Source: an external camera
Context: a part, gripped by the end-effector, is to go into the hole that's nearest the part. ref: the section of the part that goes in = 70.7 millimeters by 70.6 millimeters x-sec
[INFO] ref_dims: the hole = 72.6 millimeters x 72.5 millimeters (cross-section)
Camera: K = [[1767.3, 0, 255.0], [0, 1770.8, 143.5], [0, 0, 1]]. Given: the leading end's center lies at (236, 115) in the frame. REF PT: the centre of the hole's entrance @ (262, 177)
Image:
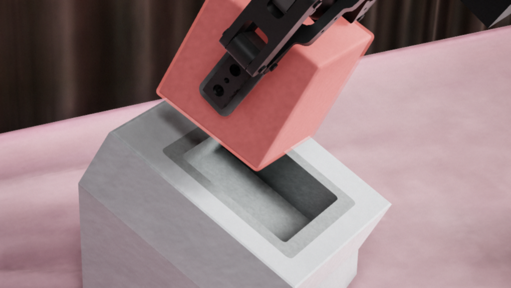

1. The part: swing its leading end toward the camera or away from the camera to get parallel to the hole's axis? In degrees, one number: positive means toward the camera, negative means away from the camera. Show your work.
If it were straight, the part would be seen about 60° from end-on
It's seen about 62° from end-on
Its back end leans 62 - 60 = 2° away from the camera, so its leading end points toward the camera
Final answer: -2
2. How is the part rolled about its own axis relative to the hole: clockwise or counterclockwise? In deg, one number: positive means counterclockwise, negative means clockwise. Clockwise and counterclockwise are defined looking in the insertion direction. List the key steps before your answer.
Across its leading end, its midline runs from (186, 76) to (286, 154)
Matched to the hole, that would run from (185, 76) to (287, 154)
So it's rolled about 2° clockwise
Final answer: -2
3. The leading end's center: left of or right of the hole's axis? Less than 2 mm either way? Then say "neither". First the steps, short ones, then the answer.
Leading end at (236, 115), hole at (262, 177)
Gap along the axis ≈ 24.3 mm
Pushed straight in, it lands at (214, 147)
Its miss has a component of 56.0 px left
Scale that way ≈ 1.84 px/mm
Offset = 56.0 / 1.84 = 30.4 mm
Final answer: left
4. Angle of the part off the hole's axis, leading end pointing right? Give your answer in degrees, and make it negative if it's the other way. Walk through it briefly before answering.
Leading end at (236, 115)
10 mm back along its center line: (244, 101)
If it were straight, that would be at (245, 101)
The difference has a component of 0.9 px left
At about 1.88 px/mm, that's 0.9 / 1.88 = 0.5 mm
Its back end leans asin(0.5 / 10) = 3° that way, so its leading end points right
Final answer: 3
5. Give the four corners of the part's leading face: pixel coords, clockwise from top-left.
(153, 92), (216, 61), (314, 137), (256, 173)
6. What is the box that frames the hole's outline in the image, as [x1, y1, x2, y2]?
[180, 116, 339, 243]
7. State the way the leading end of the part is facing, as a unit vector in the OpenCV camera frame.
[-0.45, 0.75, 0.48]
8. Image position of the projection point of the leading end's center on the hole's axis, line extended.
(284, 145)
